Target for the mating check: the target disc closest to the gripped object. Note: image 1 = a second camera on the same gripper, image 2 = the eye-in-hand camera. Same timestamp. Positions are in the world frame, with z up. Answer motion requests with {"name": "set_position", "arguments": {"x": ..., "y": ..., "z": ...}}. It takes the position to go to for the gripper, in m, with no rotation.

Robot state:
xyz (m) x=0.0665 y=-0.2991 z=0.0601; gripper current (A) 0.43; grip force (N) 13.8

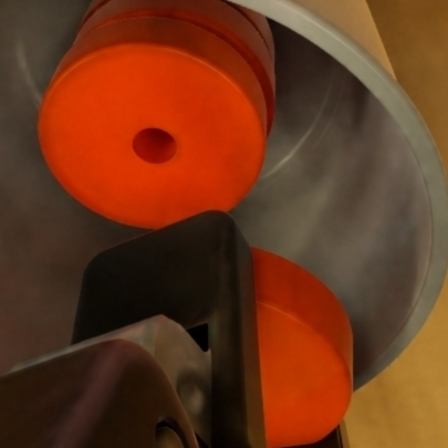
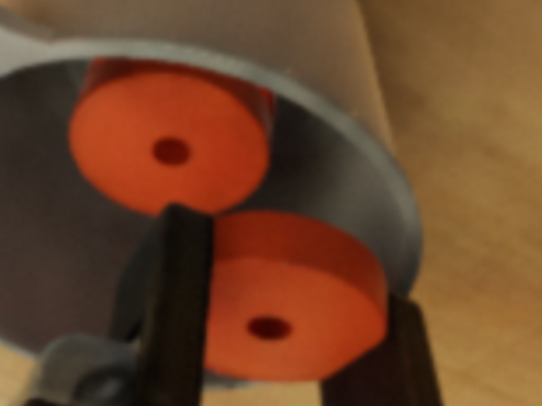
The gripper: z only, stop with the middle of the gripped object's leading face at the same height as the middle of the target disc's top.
{"name": "set_position", "arguments": {"x": 0.0665, "y": -0.2991, "z": 0.0352}}
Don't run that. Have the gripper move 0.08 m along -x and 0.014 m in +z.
{"name": "set_position", "arguments": {"x": -0.0135, "y": -0.2991, "z": 0.0741}}
